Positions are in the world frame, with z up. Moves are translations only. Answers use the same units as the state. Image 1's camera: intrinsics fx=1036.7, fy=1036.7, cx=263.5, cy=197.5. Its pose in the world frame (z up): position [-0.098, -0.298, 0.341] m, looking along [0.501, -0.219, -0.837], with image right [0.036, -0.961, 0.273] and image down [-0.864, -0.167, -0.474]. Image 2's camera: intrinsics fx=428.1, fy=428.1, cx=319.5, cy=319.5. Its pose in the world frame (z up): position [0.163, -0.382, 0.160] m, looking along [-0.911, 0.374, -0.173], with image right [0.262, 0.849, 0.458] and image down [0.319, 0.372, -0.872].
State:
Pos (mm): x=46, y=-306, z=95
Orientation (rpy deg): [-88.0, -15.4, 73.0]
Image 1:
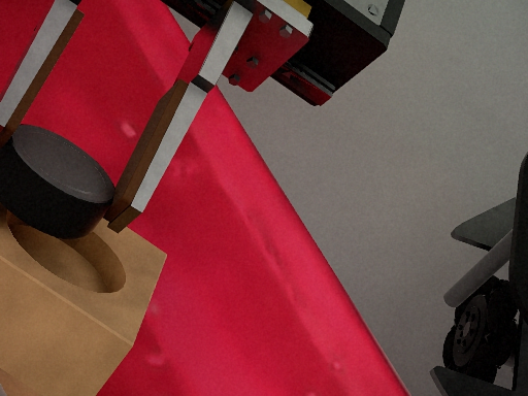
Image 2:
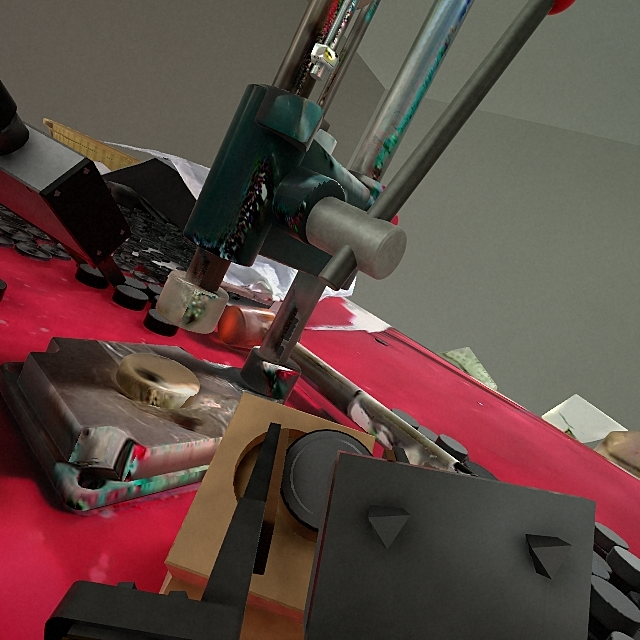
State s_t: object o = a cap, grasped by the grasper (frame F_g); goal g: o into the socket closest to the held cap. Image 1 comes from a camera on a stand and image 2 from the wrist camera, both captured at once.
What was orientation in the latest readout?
[-88.0, -15.4, 73.0]
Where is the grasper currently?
x=46, y=-306, z=95
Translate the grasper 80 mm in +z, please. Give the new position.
x=46, y=-306, z=175
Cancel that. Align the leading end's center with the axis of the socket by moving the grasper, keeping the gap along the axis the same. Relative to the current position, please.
x=-7, y=-12, z=-1
